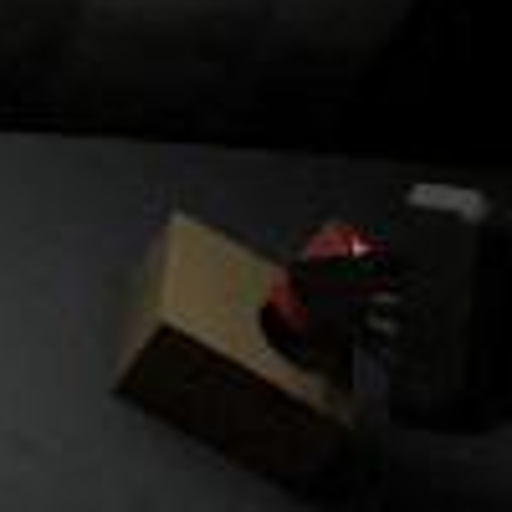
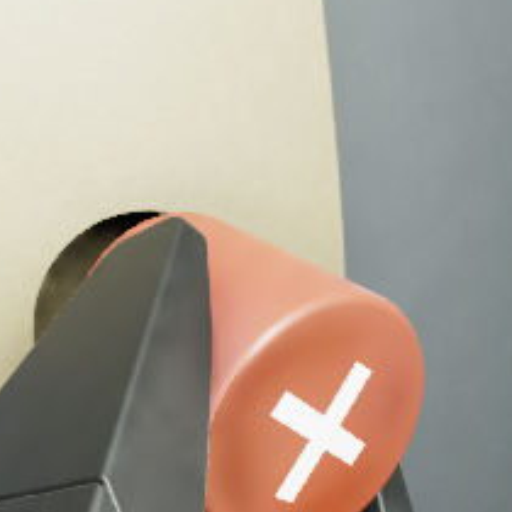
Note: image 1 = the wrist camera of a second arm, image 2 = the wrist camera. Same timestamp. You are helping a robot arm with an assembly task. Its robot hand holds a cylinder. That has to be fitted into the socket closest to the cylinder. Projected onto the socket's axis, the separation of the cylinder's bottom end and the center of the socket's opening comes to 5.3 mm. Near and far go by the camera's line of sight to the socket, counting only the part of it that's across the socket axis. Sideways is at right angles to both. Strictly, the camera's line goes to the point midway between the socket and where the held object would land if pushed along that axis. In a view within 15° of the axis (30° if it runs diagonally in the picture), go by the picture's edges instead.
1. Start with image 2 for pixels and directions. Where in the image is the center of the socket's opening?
(146, 325)
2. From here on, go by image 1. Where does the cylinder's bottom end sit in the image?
(300, 320)
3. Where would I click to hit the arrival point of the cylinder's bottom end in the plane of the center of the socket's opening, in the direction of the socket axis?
(292, 331)
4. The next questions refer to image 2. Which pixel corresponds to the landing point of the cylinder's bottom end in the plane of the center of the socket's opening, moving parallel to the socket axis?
(158, 311)
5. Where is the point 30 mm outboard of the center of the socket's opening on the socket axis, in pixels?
(229, 390)
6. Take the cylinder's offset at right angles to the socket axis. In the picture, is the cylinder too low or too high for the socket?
It's too high in the picture.
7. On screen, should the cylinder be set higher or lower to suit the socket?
lower
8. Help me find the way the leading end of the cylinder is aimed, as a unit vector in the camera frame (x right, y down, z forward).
[-0.48, -0.36, 0.80]
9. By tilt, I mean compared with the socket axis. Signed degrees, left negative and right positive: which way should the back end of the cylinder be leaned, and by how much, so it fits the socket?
-12°
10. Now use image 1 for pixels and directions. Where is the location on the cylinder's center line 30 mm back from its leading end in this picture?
(359, 255)
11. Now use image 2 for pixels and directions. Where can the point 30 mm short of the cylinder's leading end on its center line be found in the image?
(317, 422)
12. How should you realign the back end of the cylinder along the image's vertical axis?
Tilt it up
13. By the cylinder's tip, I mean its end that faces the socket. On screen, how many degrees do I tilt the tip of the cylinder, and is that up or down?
9°, down
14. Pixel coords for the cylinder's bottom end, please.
(170, 320)
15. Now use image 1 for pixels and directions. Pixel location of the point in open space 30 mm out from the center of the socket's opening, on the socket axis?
(343, 273)
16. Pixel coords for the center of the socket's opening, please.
(296, 337)
